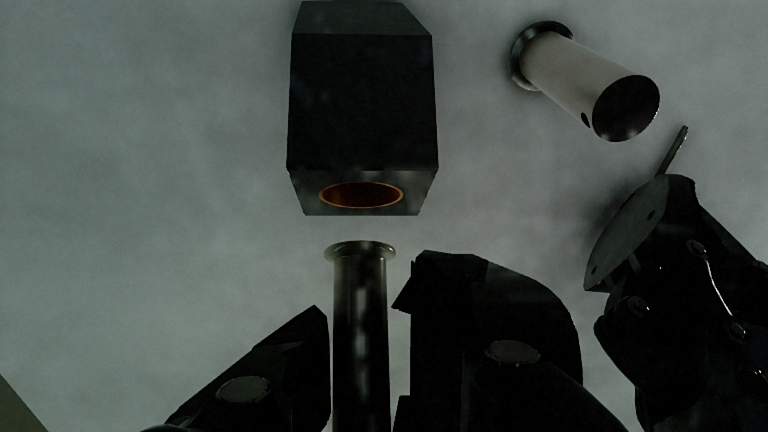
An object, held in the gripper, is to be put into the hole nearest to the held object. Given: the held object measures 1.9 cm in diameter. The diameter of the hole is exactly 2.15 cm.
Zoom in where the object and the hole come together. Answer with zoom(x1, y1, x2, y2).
zoom(140, 32, 540, 432)
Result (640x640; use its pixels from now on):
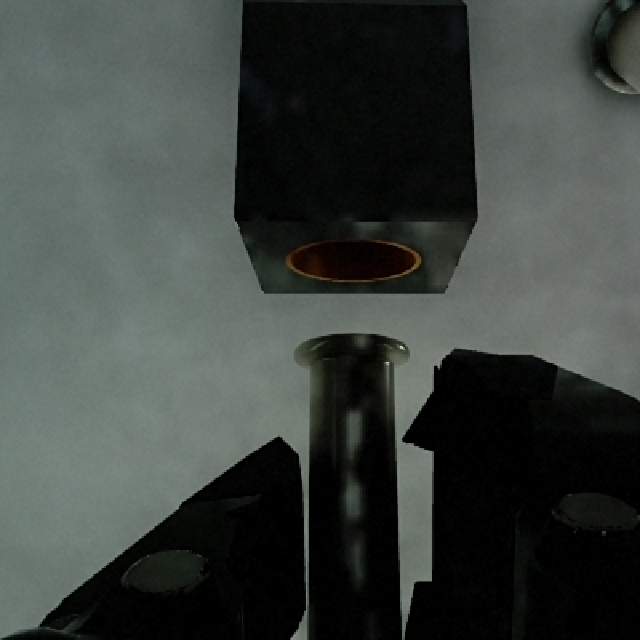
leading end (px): x=351, y=347
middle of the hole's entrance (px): x=353, y=262
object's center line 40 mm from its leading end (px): x=354, y=609
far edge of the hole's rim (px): x=353, y=280
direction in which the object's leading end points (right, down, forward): [-0.03, -0.94, 0.33]
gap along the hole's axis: 15 mm
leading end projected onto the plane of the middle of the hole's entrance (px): x=351, y=259
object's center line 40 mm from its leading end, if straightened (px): x=352, y=608
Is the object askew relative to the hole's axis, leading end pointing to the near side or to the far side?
far side
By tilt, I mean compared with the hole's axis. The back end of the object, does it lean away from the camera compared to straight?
No
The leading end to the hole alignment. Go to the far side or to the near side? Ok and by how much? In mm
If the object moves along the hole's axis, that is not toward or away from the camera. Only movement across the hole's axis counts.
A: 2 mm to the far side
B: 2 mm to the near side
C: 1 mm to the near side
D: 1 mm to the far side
A
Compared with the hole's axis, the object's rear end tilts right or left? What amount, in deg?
0°
